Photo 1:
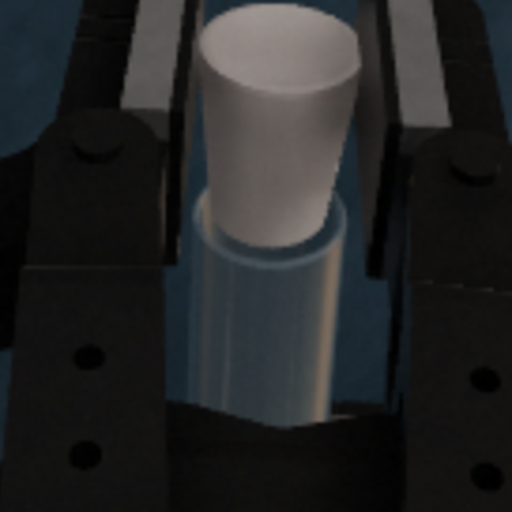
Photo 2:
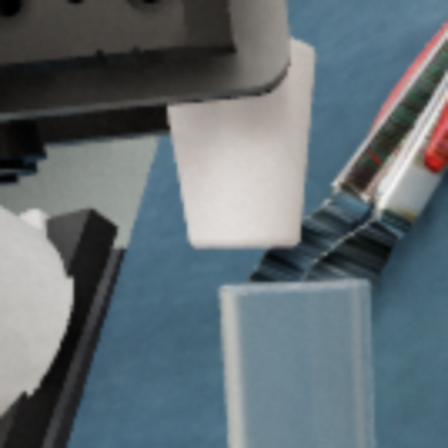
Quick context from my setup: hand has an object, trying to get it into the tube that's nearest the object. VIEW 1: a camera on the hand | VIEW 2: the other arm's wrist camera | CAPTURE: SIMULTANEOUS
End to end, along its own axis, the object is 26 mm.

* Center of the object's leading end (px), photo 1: (267, 212)
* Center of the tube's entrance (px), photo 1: (270, 211)
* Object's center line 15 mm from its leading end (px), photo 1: (276, 118)
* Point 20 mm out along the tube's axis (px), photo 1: (277, 91)
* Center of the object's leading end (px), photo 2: (245, 246)
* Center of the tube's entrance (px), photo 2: (294, 282)
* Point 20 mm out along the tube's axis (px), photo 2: (286, 134)
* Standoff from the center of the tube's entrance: 5.2 mm
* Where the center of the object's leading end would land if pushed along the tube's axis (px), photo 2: (247, 284)
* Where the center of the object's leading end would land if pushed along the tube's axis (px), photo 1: (265, 243)
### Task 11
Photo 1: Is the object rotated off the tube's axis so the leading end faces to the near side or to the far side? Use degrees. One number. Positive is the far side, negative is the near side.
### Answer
-1
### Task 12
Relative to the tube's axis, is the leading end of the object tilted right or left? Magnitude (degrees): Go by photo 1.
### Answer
1 deg left
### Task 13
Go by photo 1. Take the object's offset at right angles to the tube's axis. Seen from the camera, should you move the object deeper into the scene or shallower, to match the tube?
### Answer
Deeper
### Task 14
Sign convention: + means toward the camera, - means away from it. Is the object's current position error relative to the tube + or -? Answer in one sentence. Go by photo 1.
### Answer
The error is +.
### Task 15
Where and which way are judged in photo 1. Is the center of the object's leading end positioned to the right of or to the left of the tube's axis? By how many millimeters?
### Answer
0.3 mm left
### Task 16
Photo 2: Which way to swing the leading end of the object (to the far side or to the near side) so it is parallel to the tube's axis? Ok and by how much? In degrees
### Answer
1 deg to the near side
